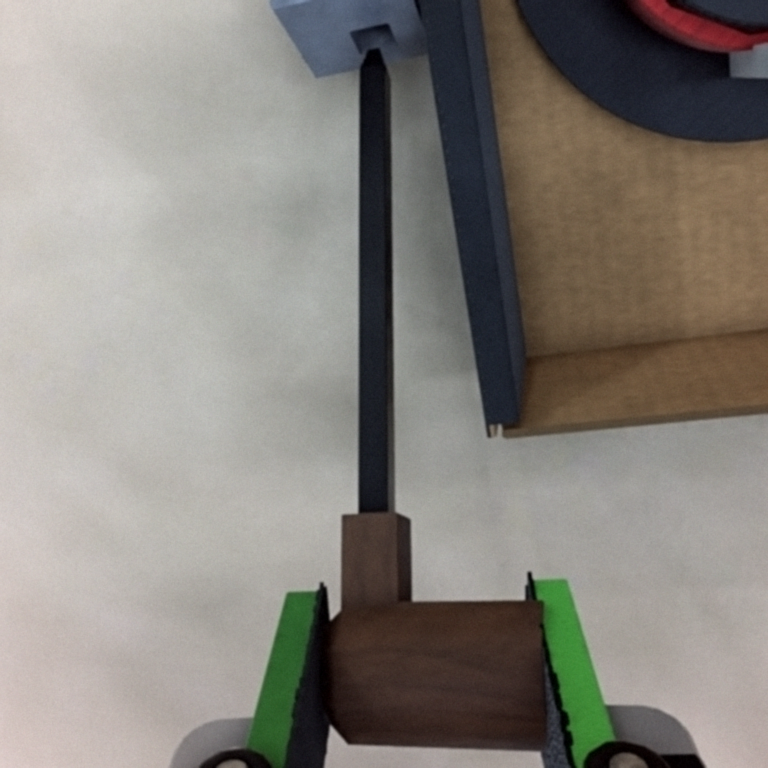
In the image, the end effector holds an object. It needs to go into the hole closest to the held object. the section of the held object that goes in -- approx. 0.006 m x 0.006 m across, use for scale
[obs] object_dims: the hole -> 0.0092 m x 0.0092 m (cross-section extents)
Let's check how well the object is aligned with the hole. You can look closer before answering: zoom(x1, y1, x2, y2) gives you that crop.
zoom(270, 0, 470, 200)
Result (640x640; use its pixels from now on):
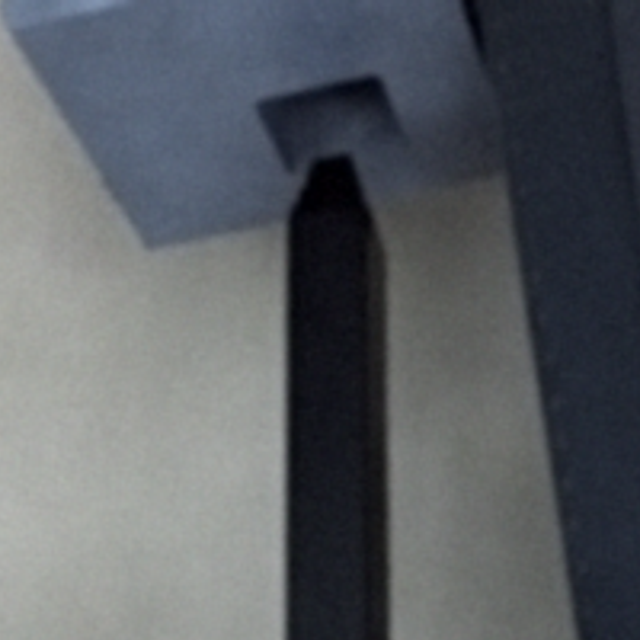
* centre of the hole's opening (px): (332, 125)
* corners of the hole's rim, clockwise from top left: (251, 102), (379, 72), (410, 148), (287, 175)
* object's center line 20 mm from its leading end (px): (336, 408)
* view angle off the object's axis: 51.2 degrees
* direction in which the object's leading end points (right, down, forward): [-0.01, -0.96, 0.28]
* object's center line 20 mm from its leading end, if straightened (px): (356, 423)
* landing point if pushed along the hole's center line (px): (334, 145)
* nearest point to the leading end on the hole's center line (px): (333, 146)
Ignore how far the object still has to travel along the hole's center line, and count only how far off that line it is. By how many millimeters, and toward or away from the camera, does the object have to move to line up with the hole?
2.4 mm toward the camera.
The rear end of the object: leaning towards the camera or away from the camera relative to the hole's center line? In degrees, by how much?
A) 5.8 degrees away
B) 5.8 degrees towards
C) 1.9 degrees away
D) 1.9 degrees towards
B
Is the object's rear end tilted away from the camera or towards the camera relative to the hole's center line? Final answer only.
towards
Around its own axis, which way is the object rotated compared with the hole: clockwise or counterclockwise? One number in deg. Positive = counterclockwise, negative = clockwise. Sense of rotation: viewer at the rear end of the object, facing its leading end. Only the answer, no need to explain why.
0.8
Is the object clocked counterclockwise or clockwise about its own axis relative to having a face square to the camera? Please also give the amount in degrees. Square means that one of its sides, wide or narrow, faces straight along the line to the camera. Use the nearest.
15.9 degrees counterclockwise
